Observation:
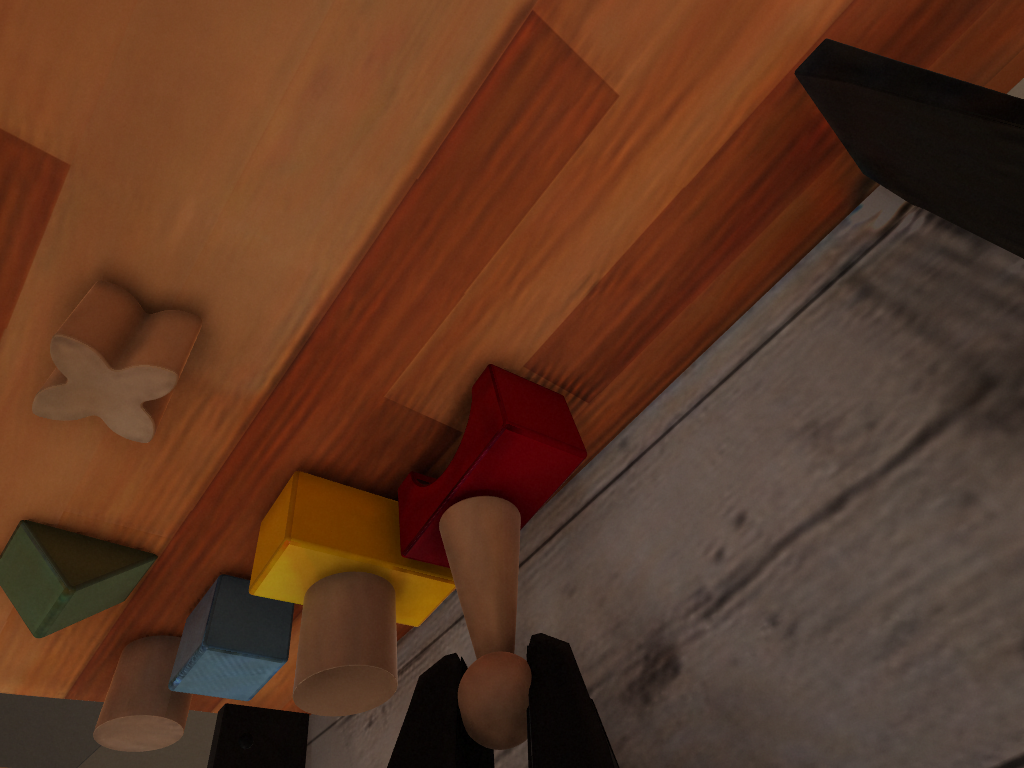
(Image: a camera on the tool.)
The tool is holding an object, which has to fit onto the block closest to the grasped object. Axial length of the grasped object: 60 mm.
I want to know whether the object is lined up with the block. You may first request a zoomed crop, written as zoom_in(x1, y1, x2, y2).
zoom_in(180, 238, 710, 768)
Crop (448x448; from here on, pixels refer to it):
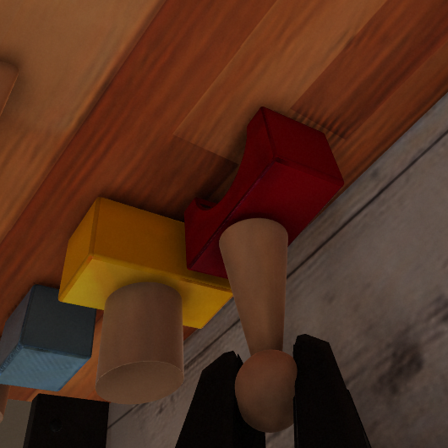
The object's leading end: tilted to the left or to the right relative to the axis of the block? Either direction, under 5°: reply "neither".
neither
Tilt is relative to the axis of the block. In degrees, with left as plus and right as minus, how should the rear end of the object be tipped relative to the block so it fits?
-3°
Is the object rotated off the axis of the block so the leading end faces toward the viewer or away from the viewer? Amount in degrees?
toward, 1°
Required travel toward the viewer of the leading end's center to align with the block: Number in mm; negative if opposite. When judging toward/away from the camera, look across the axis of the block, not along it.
1.6
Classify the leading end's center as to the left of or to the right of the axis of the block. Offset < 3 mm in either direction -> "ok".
left
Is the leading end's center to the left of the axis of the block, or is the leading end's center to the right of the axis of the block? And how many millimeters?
left, 4.1 mm
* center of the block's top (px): (263, 229)
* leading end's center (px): (253, 239)
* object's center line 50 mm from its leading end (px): (270, 388)
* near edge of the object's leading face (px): (249, 217)
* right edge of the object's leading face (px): (287, 234)
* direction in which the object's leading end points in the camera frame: [-0.14, -0.63, 0.76]
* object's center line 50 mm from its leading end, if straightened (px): (280, 384)
